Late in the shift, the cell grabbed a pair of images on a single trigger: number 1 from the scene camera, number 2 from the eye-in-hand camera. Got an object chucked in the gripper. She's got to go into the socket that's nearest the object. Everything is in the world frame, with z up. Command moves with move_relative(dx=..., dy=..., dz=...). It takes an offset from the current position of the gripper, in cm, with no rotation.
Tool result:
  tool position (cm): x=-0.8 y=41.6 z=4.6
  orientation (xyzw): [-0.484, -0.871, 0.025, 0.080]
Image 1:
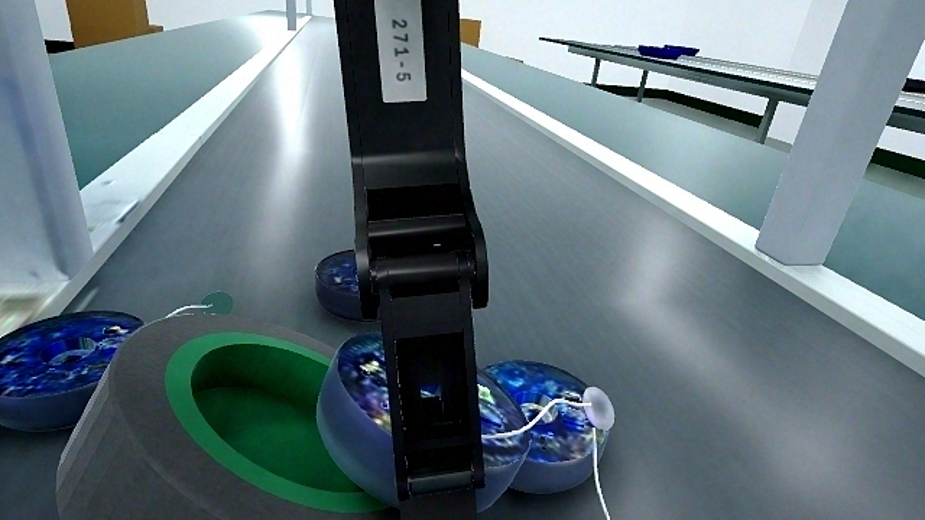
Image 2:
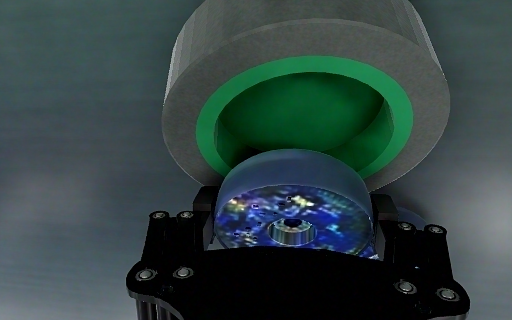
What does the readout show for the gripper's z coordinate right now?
4.6

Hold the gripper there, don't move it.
move_relative(dx=0.0, dy=0.0, dz=0.0)
